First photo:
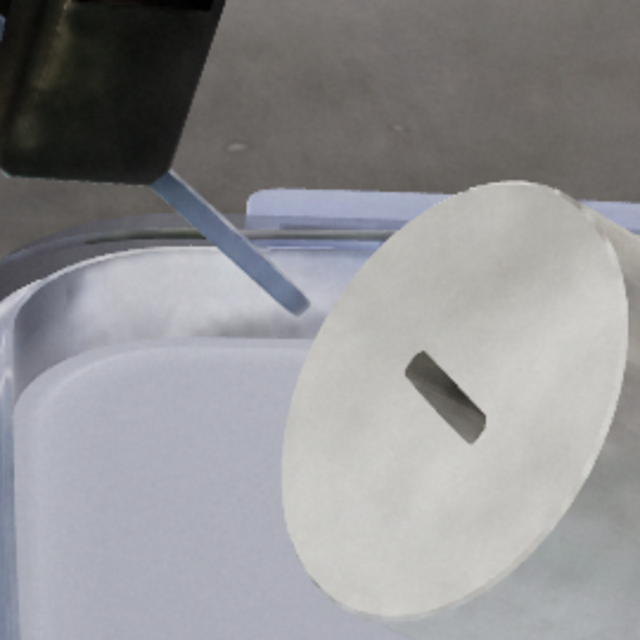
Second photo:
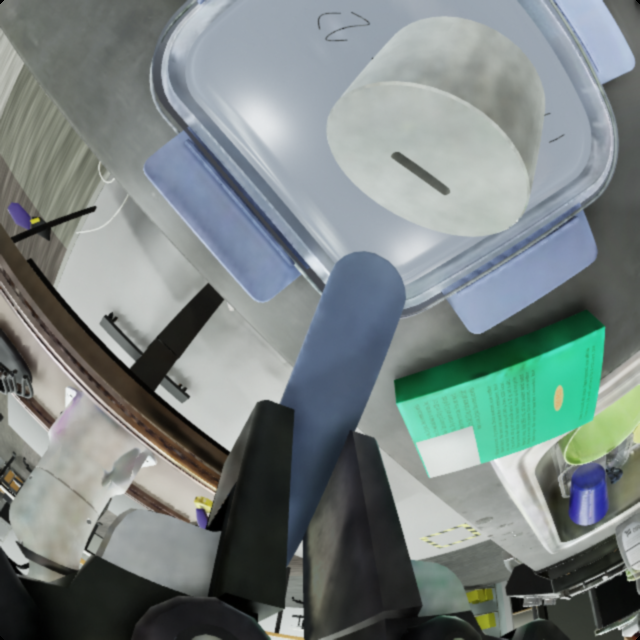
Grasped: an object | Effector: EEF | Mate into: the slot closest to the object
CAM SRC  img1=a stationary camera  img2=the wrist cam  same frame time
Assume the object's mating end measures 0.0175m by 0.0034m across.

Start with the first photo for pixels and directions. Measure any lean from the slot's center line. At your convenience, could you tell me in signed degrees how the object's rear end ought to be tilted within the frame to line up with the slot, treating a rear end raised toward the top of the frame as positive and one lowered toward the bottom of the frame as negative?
-9°

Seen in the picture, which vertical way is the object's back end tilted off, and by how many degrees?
Up, 9°

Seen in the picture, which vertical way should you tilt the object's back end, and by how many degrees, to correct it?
Down, 9°

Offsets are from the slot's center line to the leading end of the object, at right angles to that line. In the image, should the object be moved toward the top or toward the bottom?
Bottom

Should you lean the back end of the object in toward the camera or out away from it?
away

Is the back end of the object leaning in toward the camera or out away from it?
toward

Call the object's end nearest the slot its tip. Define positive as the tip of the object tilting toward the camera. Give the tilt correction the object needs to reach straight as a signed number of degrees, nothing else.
6
